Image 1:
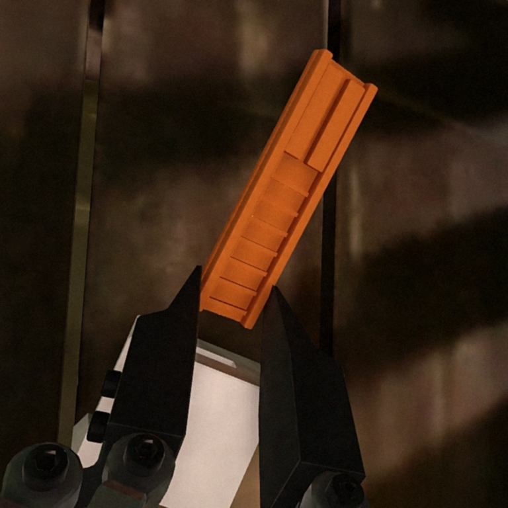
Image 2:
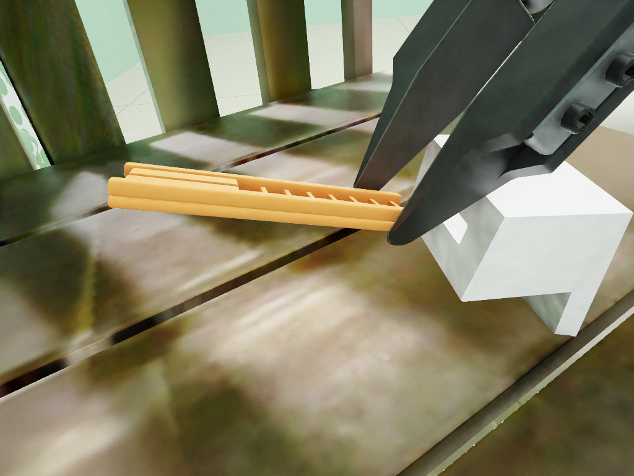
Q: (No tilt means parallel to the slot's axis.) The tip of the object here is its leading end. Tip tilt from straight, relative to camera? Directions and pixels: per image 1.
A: 6° away from the camera.
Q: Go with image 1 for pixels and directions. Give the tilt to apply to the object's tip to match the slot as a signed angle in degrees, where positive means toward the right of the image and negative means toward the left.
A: +3°
